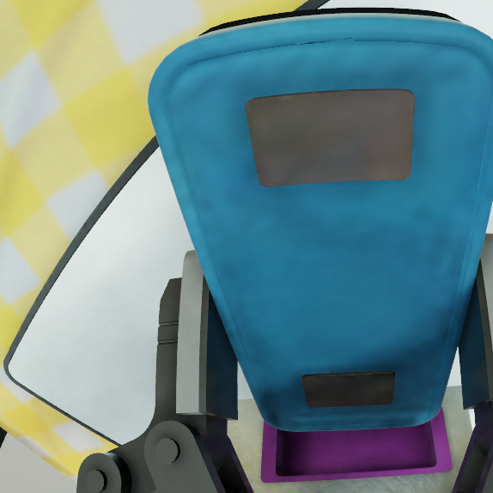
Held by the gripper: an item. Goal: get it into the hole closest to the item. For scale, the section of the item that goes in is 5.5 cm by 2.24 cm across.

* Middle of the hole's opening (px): (354, 441)
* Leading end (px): (350, 401)
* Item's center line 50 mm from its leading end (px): (343, 293)
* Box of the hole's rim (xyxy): [275, 406, 437, 476]
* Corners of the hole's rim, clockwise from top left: (276, 416), (428, 406), (437, 466), (275, 476)
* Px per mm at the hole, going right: 2.9
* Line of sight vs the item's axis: 31°
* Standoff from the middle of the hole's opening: 12 mm
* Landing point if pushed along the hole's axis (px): (352, 418)

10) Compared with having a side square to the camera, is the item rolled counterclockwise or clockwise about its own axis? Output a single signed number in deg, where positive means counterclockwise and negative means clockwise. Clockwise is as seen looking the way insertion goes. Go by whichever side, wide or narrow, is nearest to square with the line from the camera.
-2

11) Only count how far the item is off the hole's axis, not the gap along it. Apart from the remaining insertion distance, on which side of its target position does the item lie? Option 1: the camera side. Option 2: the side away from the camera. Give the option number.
2

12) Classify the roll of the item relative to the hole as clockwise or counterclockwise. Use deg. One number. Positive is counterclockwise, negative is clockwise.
-1

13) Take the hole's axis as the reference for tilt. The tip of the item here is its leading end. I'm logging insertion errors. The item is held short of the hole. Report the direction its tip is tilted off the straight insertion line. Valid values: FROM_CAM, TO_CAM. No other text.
TO_CAM

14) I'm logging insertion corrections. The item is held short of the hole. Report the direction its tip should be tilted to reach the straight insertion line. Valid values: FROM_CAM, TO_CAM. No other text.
FROM_CAM
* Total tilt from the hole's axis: 3°
